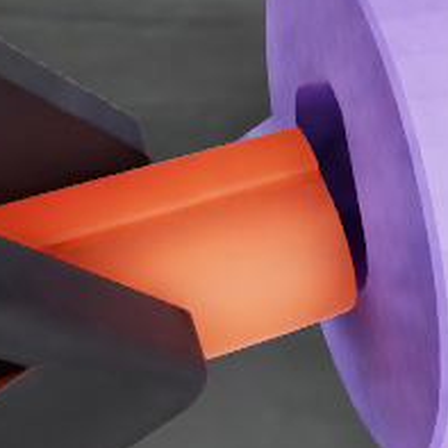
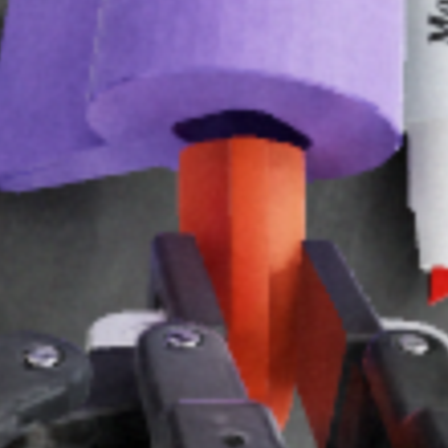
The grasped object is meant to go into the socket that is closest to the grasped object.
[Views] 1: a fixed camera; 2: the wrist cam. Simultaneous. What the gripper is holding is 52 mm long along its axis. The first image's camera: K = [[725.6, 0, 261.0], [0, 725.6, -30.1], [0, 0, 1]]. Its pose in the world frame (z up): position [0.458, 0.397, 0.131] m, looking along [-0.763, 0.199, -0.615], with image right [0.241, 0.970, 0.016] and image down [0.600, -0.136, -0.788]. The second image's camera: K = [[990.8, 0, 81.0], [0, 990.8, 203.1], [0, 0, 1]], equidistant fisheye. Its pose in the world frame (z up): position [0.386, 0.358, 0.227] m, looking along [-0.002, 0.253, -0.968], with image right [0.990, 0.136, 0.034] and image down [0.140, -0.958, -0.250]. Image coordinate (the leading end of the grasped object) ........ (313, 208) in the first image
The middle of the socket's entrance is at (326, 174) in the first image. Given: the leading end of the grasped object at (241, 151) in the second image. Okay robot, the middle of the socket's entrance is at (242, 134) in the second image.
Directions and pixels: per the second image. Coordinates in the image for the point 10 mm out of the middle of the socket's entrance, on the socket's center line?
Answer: (237, 188)
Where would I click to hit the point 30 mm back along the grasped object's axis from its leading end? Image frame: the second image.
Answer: (242, 316)
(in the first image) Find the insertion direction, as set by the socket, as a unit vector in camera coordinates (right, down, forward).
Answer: [0.97, -0.14, 0.20]
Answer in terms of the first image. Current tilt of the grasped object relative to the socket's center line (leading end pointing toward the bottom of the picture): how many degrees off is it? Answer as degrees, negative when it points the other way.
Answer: -4
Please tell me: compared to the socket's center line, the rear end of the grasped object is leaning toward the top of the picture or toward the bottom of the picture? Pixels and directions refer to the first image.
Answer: Down
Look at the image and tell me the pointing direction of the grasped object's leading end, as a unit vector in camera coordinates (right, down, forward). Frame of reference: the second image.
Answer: [0.04, -0.96, 0.26]
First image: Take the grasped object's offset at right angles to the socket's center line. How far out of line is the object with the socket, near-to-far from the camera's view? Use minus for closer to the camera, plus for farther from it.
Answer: +3 mm
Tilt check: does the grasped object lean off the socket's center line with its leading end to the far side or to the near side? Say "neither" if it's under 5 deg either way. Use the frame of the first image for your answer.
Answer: neither
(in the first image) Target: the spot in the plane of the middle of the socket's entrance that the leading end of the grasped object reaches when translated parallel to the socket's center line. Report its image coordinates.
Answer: (326, 205)
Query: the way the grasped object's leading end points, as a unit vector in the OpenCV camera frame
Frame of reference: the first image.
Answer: [0.94, -0.19, 0.28]
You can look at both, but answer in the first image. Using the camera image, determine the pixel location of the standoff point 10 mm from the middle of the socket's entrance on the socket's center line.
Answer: (239, 191)
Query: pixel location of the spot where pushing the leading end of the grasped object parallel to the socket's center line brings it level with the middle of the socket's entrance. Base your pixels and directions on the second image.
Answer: (242, 143)
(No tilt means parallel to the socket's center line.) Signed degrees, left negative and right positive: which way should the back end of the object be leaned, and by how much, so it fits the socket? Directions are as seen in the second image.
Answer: -6°
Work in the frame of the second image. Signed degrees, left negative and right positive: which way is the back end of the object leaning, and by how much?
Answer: +6°
